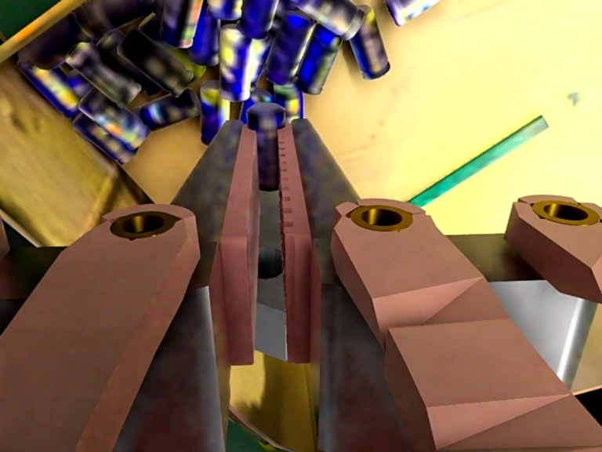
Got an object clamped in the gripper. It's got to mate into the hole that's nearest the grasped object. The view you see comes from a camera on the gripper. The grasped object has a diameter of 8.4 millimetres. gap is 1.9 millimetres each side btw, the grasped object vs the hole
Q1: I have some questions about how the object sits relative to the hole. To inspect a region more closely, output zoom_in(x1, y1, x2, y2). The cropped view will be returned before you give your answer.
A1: zoom_in(140, 100, 440, 400)
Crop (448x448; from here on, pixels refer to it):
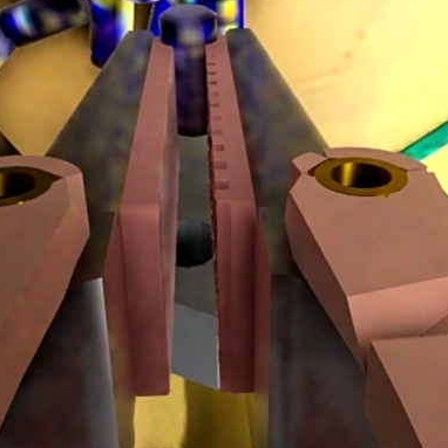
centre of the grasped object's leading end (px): [193, 127]
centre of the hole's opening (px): [187, 242]
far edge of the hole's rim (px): [186, 219]
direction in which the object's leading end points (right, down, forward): [0.01, 0.85, 0.53]
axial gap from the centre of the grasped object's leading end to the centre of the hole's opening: 2.7 cm
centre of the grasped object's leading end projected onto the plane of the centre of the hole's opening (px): [198, 248]
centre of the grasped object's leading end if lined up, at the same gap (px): [180, 121]
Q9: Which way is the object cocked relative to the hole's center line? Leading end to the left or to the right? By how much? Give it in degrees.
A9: 1° right
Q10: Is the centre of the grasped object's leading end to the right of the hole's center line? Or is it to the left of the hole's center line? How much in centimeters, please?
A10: 0.2 cm right
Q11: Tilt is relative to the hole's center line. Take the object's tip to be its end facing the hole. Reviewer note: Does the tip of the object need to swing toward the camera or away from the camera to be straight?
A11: The tip needs to swing 10° away from the camera.
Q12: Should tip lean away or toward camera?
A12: away
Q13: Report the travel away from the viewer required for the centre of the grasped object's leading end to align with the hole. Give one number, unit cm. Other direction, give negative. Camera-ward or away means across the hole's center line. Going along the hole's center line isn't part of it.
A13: +0.2
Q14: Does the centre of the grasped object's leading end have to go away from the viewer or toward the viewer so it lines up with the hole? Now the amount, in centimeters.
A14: 0.2 cm away
